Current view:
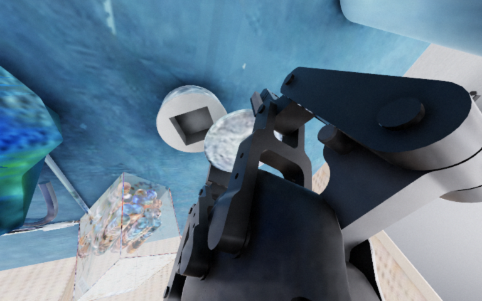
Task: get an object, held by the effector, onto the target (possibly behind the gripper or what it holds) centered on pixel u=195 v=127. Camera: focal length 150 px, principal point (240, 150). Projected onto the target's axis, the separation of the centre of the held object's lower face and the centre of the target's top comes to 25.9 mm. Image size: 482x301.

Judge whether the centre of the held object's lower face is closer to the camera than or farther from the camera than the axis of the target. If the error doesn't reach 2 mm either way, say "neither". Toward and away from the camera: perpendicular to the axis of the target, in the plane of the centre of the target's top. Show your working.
Leading end at (243, 143), target at (195, 127)
Gap along the axis ≈ 25.9 mm
Pushed straight on, it lands at (235, 126)
Its miss has a component of 10.2 px farther from the camera
Scale that way ≈ 0.91 px/mm
Offset = 10.2 / 0.91 = 11.2 mm
=> Farther
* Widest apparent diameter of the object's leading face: 79 px
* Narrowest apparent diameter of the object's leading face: 58 px
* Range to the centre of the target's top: 13.8 cm
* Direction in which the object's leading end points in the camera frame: [-0.22, -0.68, 0.70]
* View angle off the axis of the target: 34°
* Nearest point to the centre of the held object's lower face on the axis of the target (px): (198, 146)
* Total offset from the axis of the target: 36.2 mm
